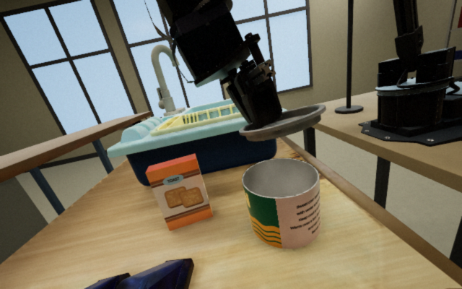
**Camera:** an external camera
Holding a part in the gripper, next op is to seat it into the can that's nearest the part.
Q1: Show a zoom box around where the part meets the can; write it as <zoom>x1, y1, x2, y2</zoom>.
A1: <zoom>200, 50, 380, 230</zoom>
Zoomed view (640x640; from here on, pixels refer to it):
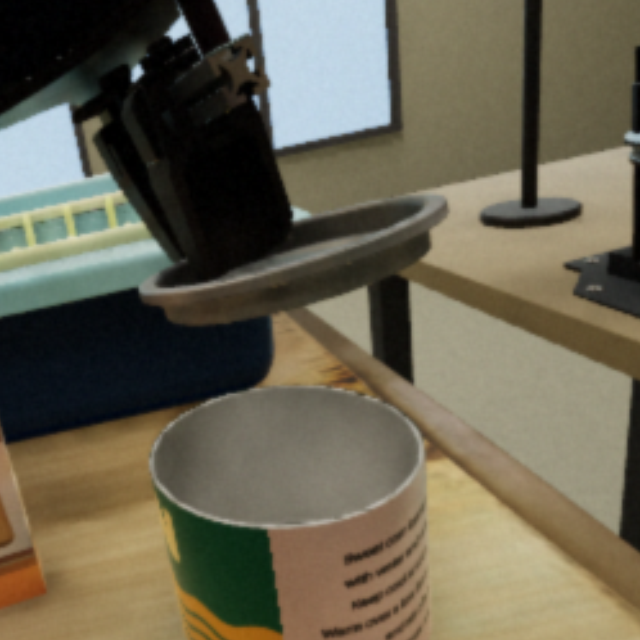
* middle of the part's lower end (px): [290, 279]
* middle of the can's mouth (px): [278, 443]
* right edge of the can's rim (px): [416, 434]
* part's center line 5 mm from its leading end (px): [284, 258]
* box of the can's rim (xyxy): [155, 386, 418, 524]
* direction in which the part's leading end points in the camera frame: [0.32, 0.93, 0.19]
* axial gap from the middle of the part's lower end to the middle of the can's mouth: 39.9 mm
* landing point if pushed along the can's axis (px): [307, 432]
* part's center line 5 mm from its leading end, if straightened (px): [288, 258]
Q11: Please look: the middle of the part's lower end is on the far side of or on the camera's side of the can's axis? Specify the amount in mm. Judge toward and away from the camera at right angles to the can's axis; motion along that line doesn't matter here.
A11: 4.1 mm to the far side
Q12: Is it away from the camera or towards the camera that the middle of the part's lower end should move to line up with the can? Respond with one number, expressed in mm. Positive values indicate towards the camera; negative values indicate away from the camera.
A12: 4.1
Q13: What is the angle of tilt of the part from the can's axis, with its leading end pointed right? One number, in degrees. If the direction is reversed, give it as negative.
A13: 8
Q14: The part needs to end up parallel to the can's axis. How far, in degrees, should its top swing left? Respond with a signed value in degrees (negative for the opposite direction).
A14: -8
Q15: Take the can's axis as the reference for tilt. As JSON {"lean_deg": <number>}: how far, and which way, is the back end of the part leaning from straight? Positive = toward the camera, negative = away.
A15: {"lean_deg": -6}
